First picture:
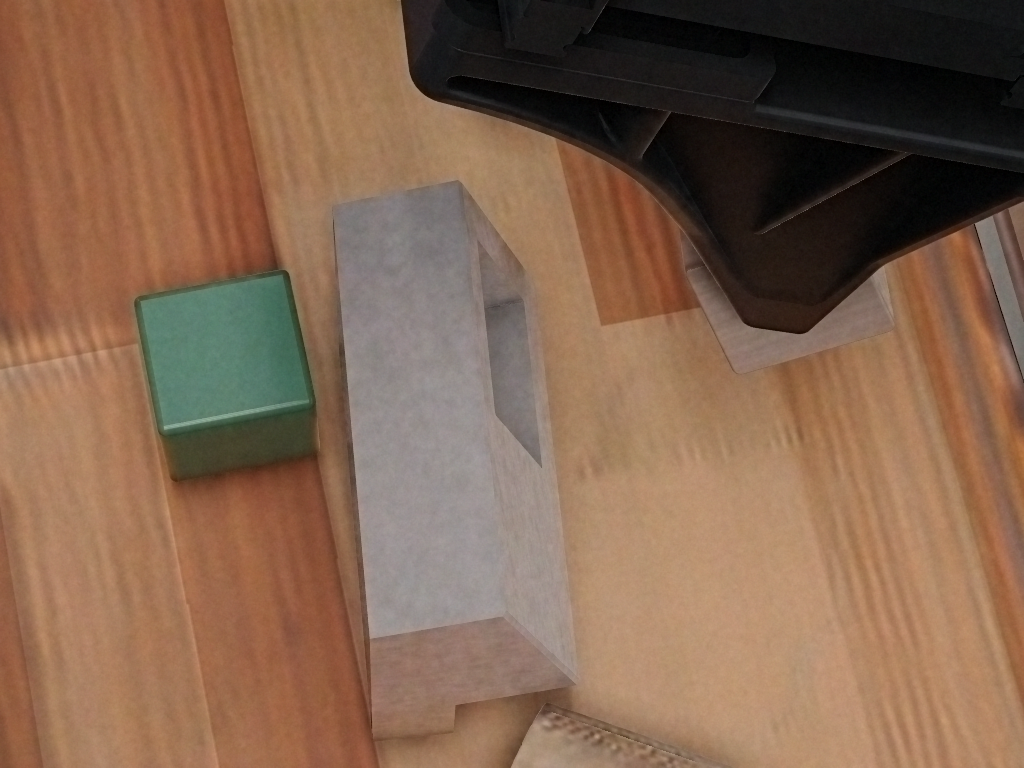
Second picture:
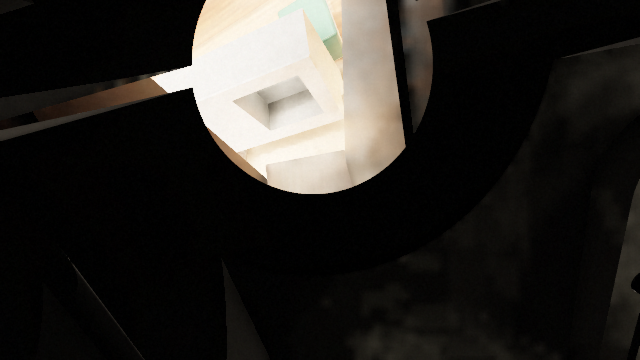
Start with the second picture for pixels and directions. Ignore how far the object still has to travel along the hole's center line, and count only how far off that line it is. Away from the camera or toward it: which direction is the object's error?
Toward the camera.
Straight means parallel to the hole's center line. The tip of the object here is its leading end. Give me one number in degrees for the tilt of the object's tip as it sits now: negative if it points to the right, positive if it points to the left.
+3.3°
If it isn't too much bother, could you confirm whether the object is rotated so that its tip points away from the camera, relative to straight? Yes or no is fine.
Yes
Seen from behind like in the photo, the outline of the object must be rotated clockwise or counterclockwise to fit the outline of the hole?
counterclockwise
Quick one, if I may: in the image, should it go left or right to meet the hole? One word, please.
left
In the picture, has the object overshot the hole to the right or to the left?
It has overshot to the right.
